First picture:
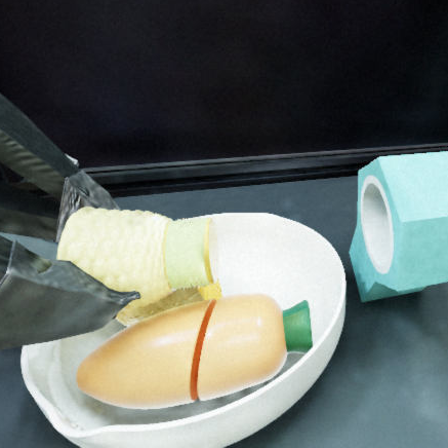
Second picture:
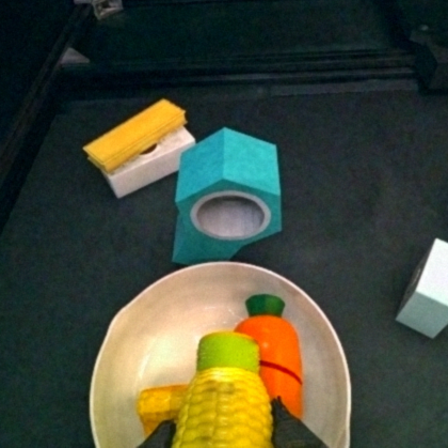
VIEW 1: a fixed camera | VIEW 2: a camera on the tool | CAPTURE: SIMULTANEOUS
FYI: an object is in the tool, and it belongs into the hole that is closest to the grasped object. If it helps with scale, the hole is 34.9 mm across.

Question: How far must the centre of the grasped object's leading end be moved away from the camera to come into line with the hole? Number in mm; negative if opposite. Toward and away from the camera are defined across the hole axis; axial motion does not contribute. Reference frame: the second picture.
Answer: -2.5
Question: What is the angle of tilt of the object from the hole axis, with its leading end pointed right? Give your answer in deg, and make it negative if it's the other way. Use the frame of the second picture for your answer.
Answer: 1
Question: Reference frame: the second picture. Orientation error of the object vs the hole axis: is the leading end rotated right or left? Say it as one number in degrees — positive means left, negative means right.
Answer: -1
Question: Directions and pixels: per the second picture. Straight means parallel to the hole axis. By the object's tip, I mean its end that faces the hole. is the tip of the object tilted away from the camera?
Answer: yes
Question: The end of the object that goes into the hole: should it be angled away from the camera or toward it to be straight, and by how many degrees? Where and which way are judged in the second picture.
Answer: Toward the camera, 2°
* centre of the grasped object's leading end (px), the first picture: (214, 250)
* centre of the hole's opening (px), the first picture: (374, 224)
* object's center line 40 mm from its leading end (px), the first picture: (91, 263)
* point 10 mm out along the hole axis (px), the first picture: (352, 227)
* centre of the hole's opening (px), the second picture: (230, 217)
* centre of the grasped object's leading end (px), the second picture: (228, 342)
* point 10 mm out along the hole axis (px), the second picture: (230, 233)
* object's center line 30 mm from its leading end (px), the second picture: (225, 423)
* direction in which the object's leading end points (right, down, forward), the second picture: [0.03, -0.78, 0.63]
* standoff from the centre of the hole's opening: 63.8 mm
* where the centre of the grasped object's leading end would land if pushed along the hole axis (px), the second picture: (229, 220)
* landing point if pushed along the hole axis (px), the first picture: (374, 228)
